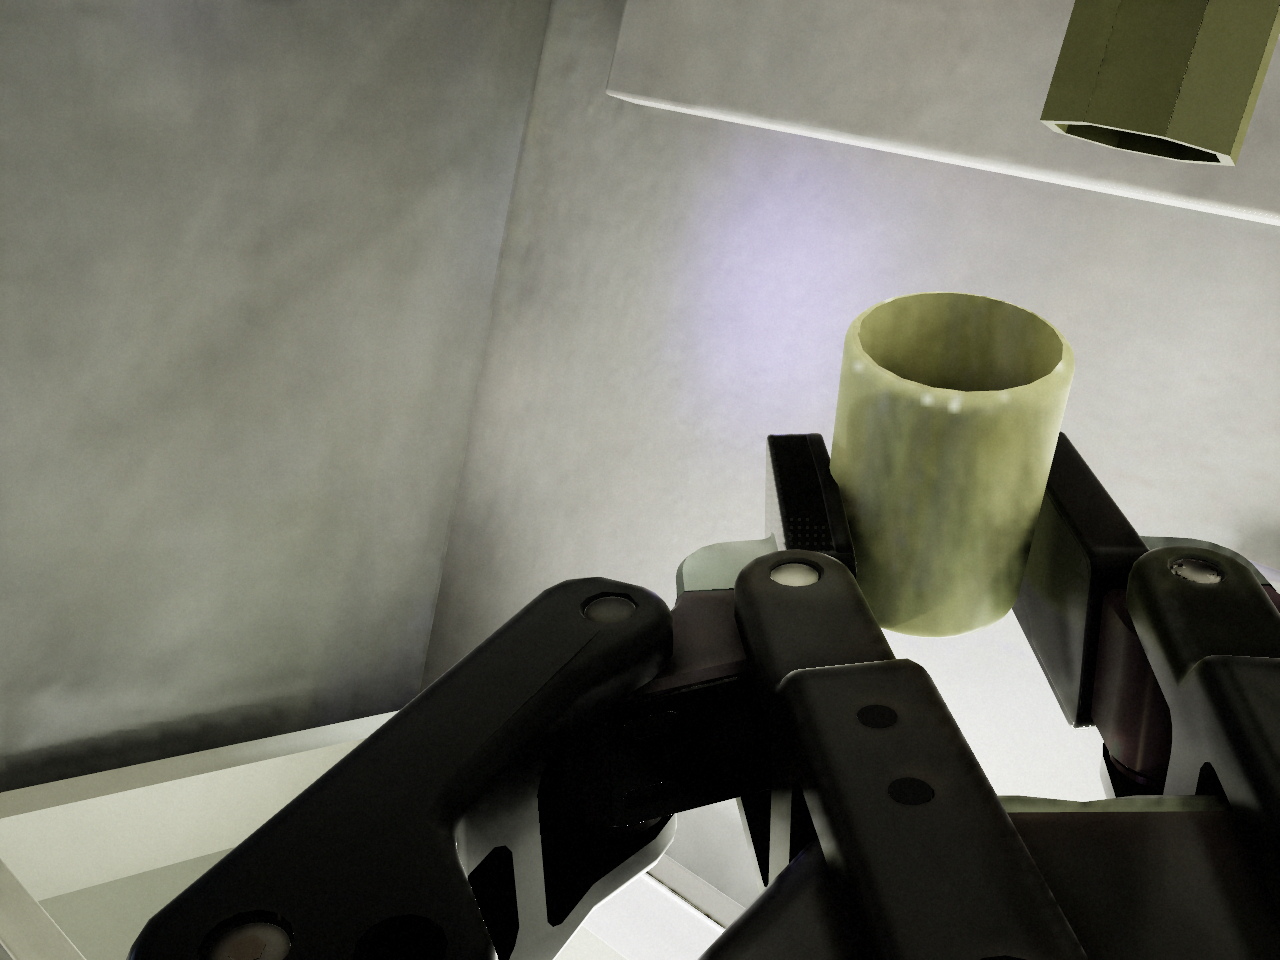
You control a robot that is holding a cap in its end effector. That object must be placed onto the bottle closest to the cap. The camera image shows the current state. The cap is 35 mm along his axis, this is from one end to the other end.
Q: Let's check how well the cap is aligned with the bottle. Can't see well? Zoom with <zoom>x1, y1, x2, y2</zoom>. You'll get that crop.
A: <zoom>500, 0, 1280, 780</zoom>
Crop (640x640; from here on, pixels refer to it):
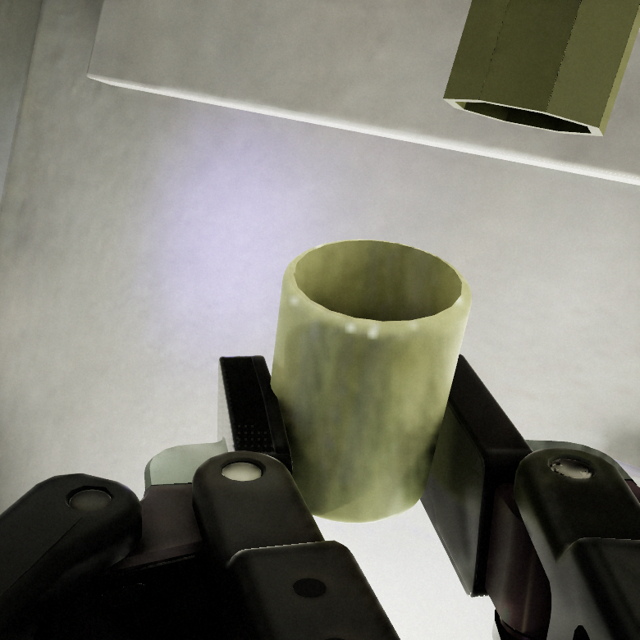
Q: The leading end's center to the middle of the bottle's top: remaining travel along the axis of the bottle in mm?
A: 24 mm
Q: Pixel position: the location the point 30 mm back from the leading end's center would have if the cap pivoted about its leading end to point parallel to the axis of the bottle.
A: (316, 485)
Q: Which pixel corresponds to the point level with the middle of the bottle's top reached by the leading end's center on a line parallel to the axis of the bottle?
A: (430, 94)
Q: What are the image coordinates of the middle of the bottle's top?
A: (522, 117)
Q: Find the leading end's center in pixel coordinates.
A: (377, 277)
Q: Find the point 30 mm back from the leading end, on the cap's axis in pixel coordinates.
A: (351, 451)
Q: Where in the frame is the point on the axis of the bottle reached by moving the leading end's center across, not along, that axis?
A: (465, 298)
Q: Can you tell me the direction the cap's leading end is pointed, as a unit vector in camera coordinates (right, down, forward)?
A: [-0.02, -0.81, -0.59]
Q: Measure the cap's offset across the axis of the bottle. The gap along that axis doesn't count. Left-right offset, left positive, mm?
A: 12 mm
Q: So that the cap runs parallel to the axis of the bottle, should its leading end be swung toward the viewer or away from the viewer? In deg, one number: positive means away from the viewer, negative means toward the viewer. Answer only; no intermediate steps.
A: 26
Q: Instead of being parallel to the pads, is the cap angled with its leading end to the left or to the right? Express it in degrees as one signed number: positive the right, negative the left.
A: 1
